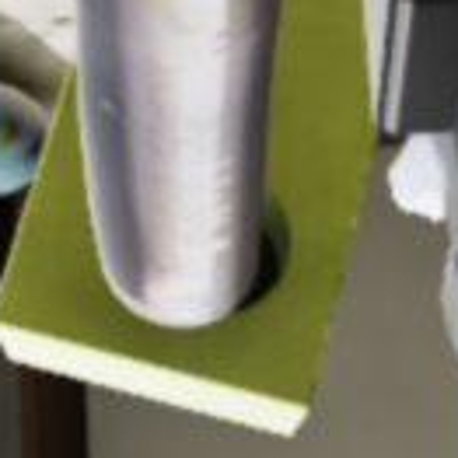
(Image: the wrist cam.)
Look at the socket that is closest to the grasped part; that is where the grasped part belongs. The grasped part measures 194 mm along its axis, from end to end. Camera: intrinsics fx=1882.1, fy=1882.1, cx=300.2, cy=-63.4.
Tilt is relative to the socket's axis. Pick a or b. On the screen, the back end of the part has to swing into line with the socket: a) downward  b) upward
a

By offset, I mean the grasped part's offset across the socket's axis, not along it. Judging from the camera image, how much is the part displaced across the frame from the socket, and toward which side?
4 mm toward the left

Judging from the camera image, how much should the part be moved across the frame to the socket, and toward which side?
4 mm toward the right

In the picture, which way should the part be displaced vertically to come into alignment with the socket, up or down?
Up

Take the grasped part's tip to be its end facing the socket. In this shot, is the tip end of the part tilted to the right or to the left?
It's tilted to the right.

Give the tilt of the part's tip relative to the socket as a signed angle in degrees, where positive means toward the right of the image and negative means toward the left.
+2°

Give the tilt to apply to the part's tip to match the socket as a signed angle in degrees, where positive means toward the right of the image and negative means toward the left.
-2°
